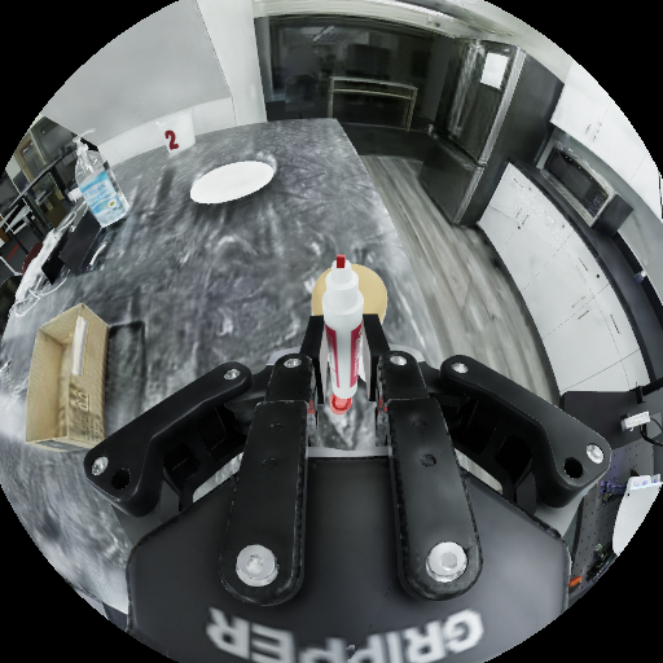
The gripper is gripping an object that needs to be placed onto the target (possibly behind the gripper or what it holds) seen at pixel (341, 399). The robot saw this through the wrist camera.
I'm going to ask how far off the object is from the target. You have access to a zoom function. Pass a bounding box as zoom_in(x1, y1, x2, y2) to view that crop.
zoom_in(270, 320, 400, 450)
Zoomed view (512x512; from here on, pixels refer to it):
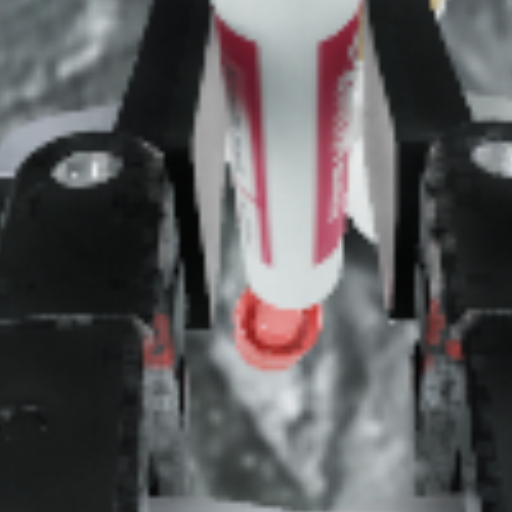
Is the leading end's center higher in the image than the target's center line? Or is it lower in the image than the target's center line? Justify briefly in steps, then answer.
Leading end at x=293, y=267, target at x=280, y=313
Gap along the axis ≈ 29.4 mm
Pushed straight on, it lands at x=280, y=302
Its miss has a component of 10.2 px up in the image
Scale that way ≈ 4.6 px/mm
Offset = 10.2 / 4.6 = 2.2 mm
Final answer: higher
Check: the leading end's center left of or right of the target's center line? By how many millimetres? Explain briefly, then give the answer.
Leading end at x=293, y=267, target at x=280, y=313
Gap along the axis ≈ 29.4 mm
Pushed straight on, it lands at x=280, y=302
Its miss has a component of 0.4 px right
Scale that way ≈ 4.79 px/mm
Offset = 0.4 / 4.79 = 0.1 mm
Final answer: 0.1 mm right
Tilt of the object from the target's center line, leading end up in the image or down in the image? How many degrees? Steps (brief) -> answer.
Leading end at x=293, y=267
50 mm back along its center line: x=290, y=128
If it were straight, that would be at x=326, y=173
The difference has a component of 47.1 px up in the image
At about 6.8 px/mm, that's 47.1 / 6.8 = 6.9 mm
Its top leans asin(6.9 / 50) = 8° that way, so its leading end points down in the image
Final answer: 8 deg down
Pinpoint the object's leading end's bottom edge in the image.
x=293, y=311
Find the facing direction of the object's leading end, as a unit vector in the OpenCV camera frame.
[0.05, 0.58, 0.81]
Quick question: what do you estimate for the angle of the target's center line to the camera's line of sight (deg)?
13
